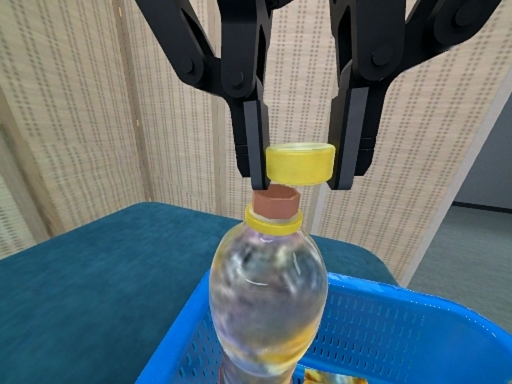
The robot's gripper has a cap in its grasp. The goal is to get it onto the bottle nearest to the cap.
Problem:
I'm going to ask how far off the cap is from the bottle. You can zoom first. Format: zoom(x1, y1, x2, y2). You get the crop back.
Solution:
zoom(240, 90, 380, 230)
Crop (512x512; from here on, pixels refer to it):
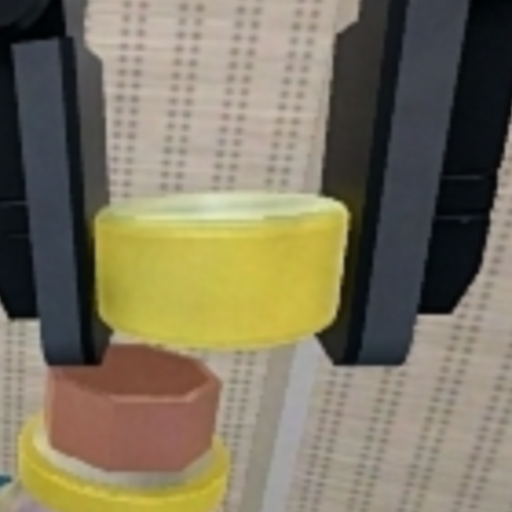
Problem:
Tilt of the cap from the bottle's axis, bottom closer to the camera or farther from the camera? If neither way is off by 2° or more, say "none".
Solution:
farther
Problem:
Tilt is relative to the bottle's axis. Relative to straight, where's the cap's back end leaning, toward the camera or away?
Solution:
It's leaning toward the camera.
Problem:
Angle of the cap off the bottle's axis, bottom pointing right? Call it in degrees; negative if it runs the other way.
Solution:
6
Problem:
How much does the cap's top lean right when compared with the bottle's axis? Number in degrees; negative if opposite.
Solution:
-6
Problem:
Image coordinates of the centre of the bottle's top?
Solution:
(131, 368)
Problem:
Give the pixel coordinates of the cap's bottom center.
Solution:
(211, 313)
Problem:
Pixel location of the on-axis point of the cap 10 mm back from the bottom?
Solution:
(214, 235)
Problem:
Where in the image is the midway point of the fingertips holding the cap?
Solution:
(212, 297)
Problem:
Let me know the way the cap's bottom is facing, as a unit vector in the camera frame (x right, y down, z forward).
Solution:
[0.06, 0.92, 0.38]
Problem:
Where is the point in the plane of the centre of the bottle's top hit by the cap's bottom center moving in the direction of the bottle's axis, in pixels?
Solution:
(201, 377)
